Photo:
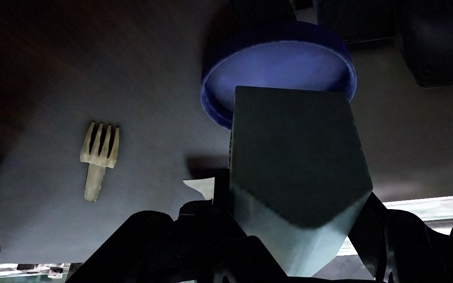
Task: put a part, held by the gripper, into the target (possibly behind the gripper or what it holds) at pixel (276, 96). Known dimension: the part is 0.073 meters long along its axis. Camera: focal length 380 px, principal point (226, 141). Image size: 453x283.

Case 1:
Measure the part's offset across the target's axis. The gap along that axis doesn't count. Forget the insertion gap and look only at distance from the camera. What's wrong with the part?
Too close to the camera.
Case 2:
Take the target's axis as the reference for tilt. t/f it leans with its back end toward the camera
true
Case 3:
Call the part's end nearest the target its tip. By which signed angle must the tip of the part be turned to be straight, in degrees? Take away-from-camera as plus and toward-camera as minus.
-12.8°
